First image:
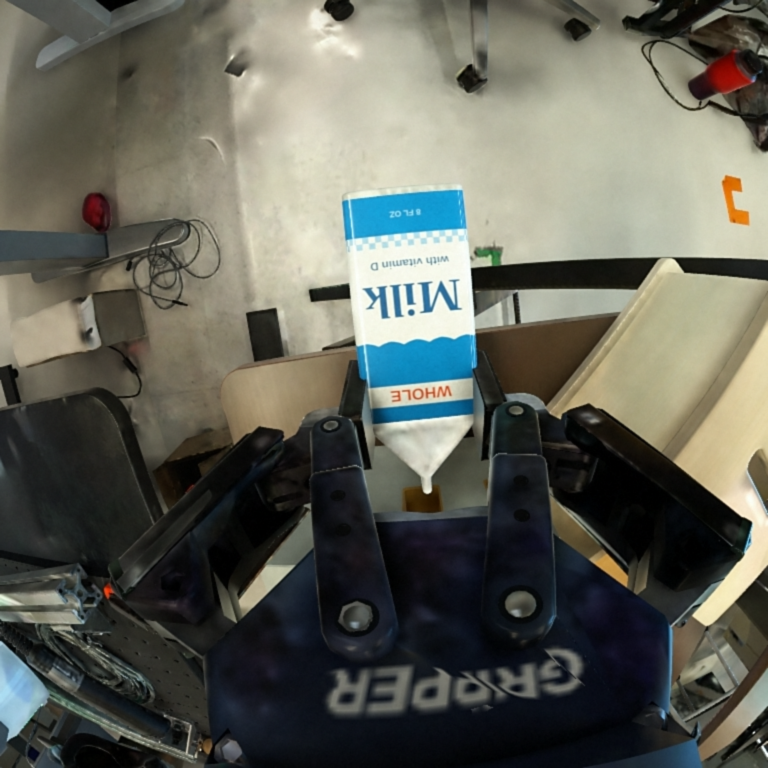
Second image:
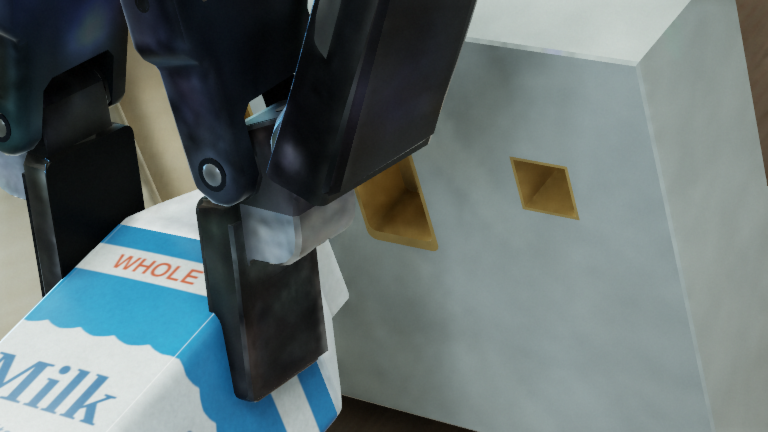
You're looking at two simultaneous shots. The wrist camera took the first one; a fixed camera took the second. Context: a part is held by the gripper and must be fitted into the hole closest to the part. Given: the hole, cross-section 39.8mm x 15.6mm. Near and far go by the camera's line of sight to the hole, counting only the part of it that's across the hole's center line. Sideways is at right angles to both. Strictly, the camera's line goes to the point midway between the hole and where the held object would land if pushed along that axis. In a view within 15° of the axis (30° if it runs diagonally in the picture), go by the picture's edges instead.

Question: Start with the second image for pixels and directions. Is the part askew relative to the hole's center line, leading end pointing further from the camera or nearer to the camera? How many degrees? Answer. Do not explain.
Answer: nearer, 1°
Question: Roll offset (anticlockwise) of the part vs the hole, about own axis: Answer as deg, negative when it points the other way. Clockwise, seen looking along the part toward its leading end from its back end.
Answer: 2
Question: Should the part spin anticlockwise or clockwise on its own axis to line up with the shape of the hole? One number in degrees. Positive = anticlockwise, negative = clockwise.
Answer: -2
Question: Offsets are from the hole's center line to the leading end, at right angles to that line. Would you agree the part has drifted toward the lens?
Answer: No
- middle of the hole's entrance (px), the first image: [422, 512]
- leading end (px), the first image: [423, 471]
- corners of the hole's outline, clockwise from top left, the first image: [404, 489], [437, 487], [445, 539], [404, 543]
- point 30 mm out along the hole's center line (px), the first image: [417, 449]
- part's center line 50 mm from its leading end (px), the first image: [413, 349]
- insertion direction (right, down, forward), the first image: [0.12, 0.96, 0.27]
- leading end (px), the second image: [318, 221]
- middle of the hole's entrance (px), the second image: [377, 156]
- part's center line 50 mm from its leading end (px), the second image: [159, 395]
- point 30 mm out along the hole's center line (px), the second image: [290, 251]
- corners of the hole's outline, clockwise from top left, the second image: [319, 67], [385, 77], [433, 243], [370, 229]
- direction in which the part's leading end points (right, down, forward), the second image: [0.54, -0.61, 0.57]
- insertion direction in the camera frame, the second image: [0.54, -0.60, 0.59]
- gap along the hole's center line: 19 mm
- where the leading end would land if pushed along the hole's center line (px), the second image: [372, 163]
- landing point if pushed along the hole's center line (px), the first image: [427, 509]
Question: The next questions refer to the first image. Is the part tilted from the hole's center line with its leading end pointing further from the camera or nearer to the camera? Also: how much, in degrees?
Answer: nearer, 1°
